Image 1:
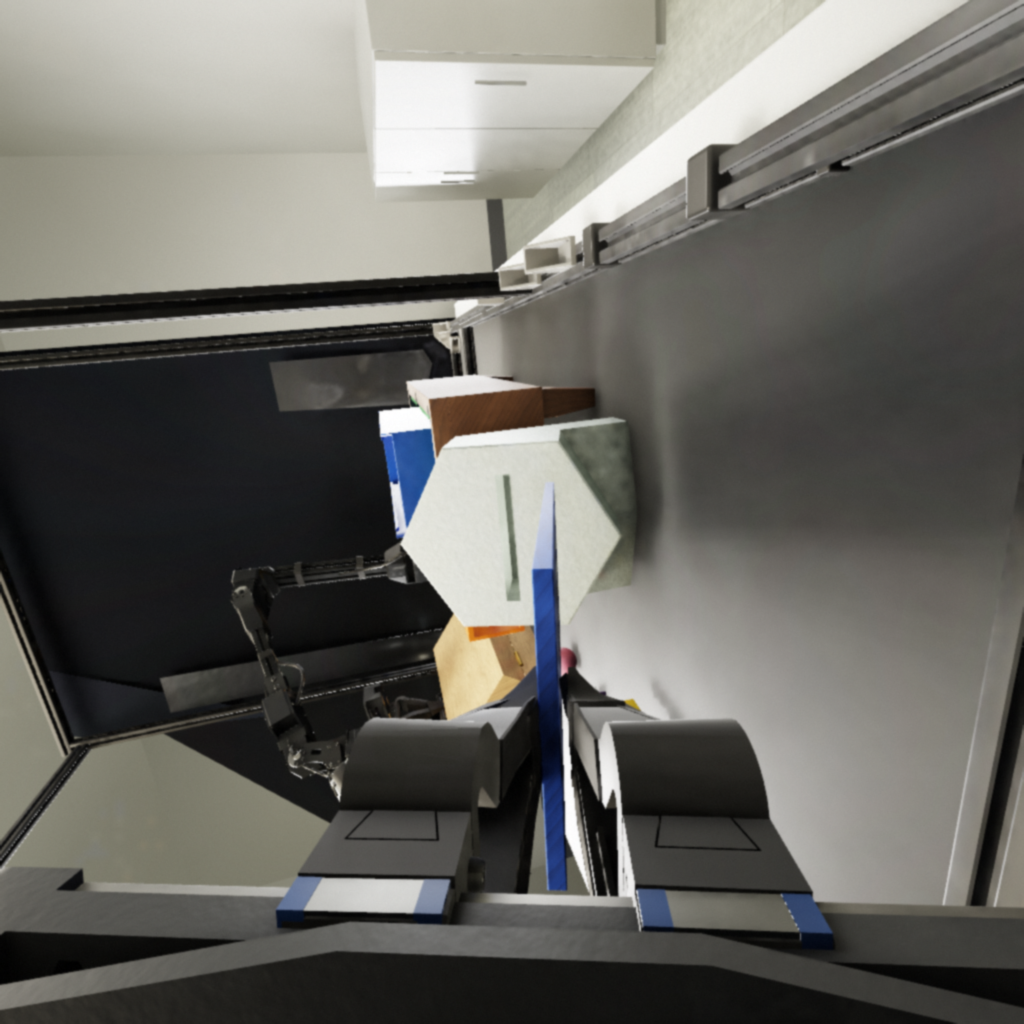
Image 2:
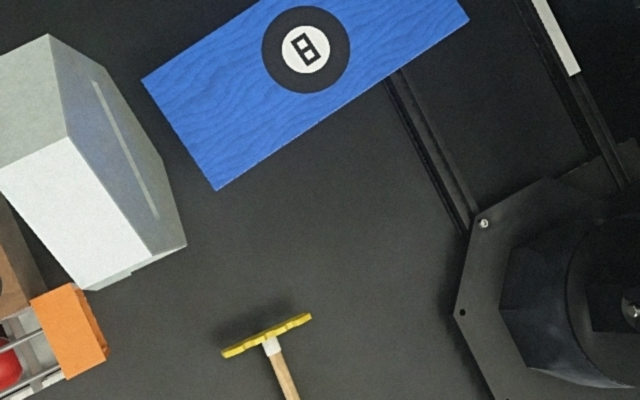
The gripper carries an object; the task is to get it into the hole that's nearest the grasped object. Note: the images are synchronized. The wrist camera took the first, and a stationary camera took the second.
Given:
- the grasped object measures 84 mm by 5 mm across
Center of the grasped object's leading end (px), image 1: x=552, y=551
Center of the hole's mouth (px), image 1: x=508, y=540
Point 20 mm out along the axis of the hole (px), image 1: x=504, y=551
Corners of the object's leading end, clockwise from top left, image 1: x=545, y=482, x=554, y=481, x=559, y=618, x=551, y=618
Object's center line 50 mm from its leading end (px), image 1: x=552, y=574
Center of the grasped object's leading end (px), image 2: x=178, y=135
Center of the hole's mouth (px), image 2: x=126, y=150
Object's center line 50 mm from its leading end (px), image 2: x=244, y=91
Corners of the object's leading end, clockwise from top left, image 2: x=140, y=79, x=142, y=81, x=216, y=191, x=214, y=190
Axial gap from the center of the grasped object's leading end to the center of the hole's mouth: 25.3 mm
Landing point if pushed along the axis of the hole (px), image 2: x=142, y=153
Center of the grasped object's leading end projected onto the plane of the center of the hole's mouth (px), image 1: x=554, y=536

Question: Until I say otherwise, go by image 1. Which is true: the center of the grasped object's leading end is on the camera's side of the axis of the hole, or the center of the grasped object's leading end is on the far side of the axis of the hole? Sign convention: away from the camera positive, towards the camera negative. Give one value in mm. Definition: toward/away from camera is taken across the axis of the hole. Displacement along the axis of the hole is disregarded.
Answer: -8.9

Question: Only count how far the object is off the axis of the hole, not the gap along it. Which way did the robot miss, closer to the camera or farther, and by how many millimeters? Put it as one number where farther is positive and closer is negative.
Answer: -8.9 mm

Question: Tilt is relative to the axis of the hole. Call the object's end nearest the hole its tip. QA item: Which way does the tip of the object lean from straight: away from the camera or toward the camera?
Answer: The tip leans 9° away from the camera.

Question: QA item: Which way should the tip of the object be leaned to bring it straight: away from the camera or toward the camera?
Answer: The tip should be leaned 9° toward the camera.

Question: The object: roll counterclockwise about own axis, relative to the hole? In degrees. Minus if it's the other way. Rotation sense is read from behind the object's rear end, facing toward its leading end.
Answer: -1
